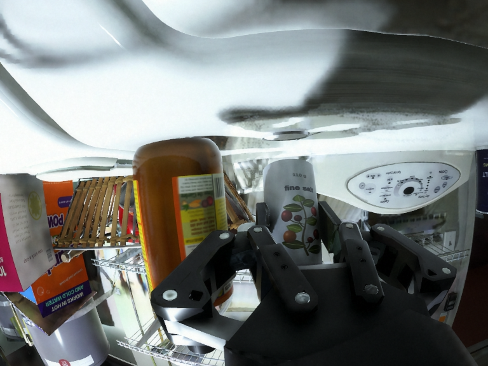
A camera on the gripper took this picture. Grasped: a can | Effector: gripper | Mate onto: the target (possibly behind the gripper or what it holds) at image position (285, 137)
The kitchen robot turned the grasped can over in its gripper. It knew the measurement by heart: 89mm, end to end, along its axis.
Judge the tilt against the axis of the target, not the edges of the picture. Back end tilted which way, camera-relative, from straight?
Toward the camera.

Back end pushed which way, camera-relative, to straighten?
Away from the camera.
